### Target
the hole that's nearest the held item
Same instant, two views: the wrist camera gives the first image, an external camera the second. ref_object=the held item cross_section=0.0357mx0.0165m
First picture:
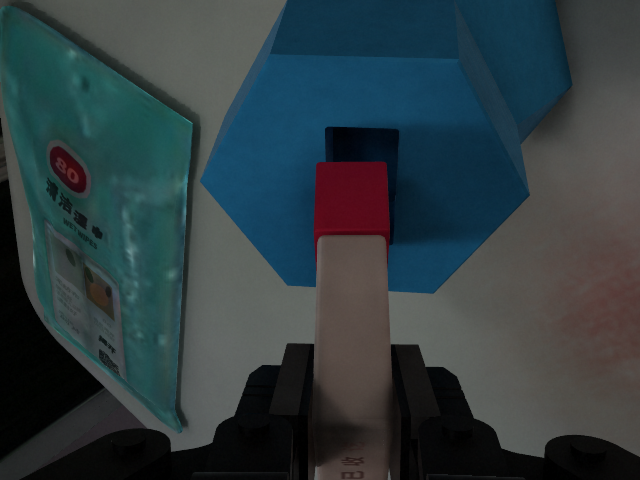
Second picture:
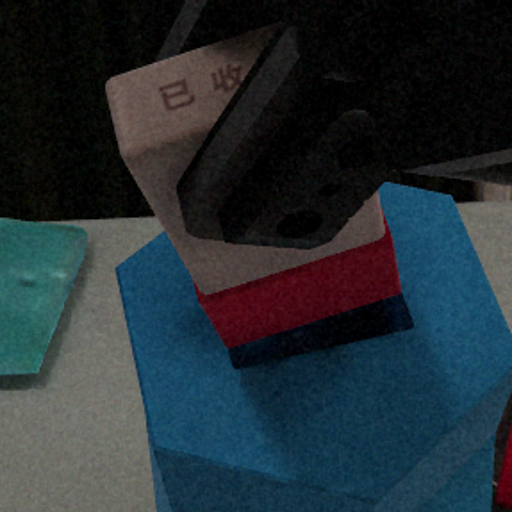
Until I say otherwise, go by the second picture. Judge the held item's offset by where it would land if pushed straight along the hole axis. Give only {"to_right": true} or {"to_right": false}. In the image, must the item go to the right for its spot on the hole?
{"to_right": true}

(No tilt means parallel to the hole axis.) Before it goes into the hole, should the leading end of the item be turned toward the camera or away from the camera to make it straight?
toward

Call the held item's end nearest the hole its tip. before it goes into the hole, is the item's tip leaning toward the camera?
no

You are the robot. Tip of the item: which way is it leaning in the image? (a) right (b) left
a

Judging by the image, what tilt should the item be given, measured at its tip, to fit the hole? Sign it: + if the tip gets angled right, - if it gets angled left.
-9°

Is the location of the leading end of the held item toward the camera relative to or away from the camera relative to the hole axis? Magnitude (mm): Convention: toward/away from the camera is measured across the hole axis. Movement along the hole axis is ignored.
away, 1.6 mm

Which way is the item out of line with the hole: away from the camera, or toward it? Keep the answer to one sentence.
It is out of line away from the camera.

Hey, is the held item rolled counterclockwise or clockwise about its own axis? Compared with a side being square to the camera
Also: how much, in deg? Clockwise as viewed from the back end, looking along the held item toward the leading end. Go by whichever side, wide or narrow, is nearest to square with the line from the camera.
clockwise, 3°

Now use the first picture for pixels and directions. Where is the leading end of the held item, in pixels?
(351, 210)

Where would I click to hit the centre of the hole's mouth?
(361, 189)

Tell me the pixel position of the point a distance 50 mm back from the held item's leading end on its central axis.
(352, 392)

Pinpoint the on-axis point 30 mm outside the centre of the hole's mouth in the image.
(352, 269)

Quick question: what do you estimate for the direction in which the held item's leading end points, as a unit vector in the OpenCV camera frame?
[0.02, -0.79, 0.62]

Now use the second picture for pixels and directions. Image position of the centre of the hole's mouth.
(313, 311)

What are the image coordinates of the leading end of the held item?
(303, 286)

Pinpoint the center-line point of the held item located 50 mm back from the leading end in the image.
(249, 140)

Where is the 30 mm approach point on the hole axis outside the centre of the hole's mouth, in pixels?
(314, 220)

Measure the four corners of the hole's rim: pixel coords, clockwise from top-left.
(213, 295), (388, 256), (415, 328), (233, 370)

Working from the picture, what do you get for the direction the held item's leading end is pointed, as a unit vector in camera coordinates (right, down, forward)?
[0.16, 0.39, 0.91]

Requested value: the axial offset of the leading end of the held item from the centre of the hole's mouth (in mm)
6.9 mm

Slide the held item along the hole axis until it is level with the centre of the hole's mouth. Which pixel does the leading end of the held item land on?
(303, 304)

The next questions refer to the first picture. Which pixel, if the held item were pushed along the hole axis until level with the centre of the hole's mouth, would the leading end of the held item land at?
(353, 194)
